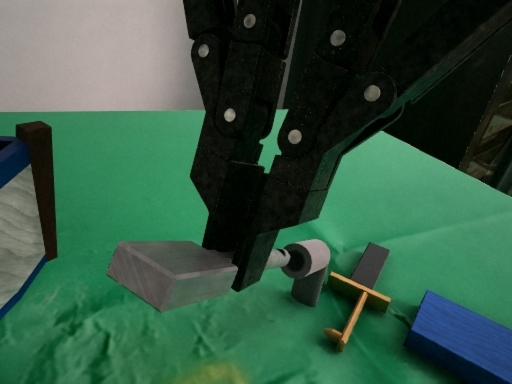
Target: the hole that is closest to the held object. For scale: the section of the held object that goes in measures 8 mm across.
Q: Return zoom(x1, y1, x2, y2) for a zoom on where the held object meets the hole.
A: zoom(230, 210, 330, 310)
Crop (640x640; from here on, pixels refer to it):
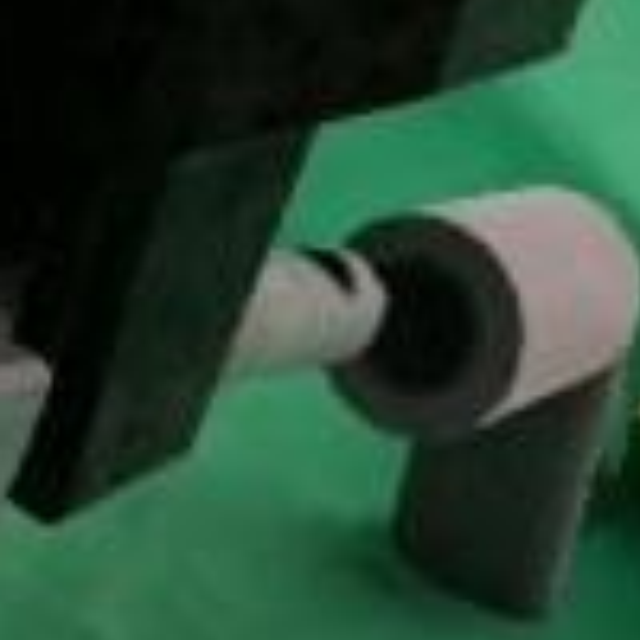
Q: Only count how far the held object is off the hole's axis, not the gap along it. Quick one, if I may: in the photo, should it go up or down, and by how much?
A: Down, 3.0 mm
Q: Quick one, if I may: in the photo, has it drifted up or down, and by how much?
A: Up, 3.0 mm
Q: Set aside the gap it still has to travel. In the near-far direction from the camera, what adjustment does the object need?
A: Move it farther from the camera.
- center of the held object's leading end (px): [365, 299]
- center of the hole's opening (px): [415, 326]
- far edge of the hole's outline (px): [362, 341]
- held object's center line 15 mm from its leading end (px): [289, 308]
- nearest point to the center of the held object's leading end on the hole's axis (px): [343, 349]
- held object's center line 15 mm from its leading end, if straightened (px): [284, 321]
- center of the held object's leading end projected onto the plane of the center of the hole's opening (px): [436, 279]
